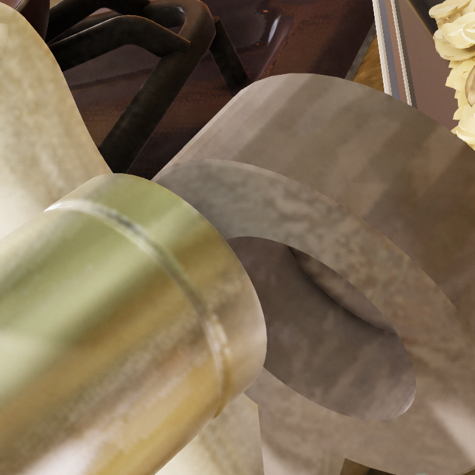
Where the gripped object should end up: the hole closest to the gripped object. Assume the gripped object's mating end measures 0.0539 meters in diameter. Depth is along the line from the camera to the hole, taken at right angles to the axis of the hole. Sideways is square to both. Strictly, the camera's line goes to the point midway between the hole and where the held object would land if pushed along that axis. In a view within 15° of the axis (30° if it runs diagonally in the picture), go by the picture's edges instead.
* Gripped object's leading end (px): (165, 286)
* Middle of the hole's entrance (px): (307, 332)
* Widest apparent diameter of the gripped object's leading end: 260 px
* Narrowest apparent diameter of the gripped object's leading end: 143 px
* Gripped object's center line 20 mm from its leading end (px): (98, 340)
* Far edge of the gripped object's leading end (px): (124, 339)
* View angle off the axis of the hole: 61.7°
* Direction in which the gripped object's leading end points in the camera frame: [0.58, -0.51, 0.64]
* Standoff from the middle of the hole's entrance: 16 mm
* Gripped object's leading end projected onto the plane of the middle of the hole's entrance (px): (210, 238)
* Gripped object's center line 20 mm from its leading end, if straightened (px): (104, 354)
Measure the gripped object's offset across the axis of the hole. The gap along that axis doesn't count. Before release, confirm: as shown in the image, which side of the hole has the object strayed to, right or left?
Left
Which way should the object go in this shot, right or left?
It should go right.
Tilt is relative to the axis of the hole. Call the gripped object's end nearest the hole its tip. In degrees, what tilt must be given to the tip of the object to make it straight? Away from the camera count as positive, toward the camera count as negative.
-8.2°
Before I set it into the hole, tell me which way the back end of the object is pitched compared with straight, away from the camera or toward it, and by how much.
Toward the camera by 8.2°
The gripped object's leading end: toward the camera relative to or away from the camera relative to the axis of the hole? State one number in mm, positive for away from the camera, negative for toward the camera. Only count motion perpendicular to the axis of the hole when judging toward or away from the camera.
-4
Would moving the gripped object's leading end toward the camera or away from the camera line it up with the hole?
Away
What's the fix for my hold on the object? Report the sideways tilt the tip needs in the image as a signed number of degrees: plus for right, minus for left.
-7.1°
